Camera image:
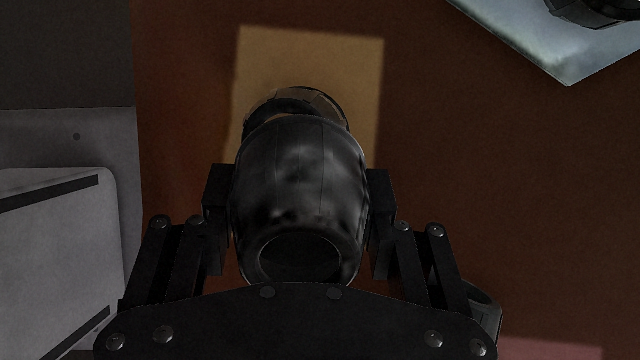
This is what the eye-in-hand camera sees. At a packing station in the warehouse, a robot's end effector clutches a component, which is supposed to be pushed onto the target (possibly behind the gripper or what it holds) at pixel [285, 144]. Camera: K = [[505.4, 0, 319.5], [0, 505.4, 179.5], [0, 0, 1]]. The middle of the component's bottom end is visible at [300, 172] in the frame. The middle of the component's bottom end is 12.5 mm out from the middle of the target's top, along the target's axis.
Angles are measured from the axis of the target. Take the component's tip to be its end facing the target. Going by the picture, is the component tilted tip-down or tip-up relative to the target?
tip-up
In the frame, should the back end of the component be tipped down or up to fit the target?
up
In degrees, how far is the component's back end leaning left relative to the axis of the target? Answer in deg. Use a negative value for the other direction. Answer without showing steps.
-6
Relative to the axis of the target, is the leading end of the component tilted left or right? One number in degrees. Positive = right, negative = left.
-6
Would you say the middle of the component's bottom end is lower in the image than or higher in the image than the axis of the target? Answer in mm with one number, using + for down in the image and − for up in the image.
9.1
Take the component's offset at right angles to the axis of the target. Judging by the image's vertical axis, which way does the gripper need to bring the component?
Up
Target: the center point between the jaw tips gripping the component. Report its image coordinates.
[300, 193]
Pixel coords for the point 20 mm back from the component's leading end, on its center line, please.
[300, 207]
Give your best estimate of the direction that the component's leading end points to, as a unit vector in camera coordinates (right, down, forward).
[-0.02, -0.58, 0.81]
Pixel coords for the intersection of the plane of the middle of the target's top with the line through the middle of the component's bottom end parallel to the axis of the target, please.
[304, 168]
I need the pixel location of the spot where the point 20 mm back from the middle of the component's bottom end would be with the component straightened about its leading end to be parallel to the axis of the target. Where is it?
[292, 180]
